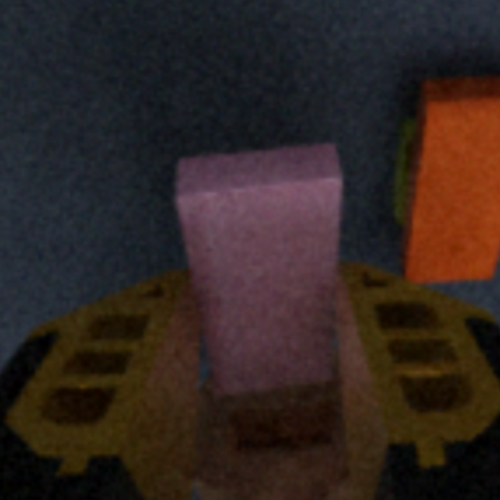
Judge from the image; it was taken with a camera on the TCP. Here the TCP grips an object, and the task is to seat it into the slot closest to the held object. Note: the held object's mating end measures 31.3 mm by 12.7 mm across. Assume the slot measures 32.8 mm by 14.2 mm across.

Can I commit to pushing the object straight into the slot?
Not yet. Twist the object 5° clockwise, as seen from its rear end. Then push it straight in.

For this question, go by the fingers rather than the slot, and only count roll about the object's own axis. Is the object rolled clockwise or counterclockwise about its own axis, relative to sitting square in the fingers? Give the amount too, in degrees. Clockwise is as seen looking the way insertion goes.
Counterclockwise, 8°
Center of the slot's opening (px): [280, 427]
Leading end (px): [273, 372]
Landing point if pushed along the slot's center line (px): [279, 425]
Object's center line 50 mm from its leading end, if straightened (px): [255, 224]
